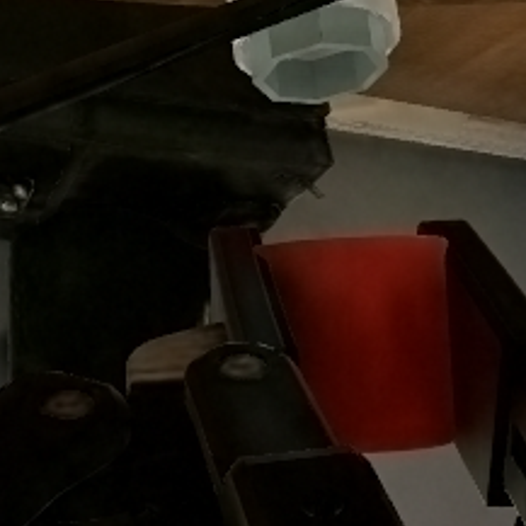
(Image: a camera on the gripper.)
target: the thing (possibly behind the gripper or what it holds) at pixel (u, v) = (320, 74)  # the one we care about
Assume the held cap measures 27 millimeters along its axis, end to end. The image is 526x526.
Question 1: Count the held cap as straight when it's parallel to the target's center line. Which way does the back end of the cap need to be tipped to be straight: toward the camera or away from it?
The back end needs to be tipped toward the camera.
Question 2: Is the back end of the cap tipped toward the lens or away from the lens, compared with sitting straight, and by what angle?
Away from the lens, 14°
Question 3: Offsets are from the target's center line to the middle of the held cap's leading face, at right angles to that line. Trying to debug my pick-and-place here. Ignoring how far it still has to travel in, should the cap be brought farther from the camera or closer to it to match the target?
Closer
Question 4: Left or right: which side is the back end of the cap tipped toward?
Left
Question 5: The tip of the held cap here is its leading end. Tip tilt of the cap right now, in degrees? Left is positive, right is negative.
-4°
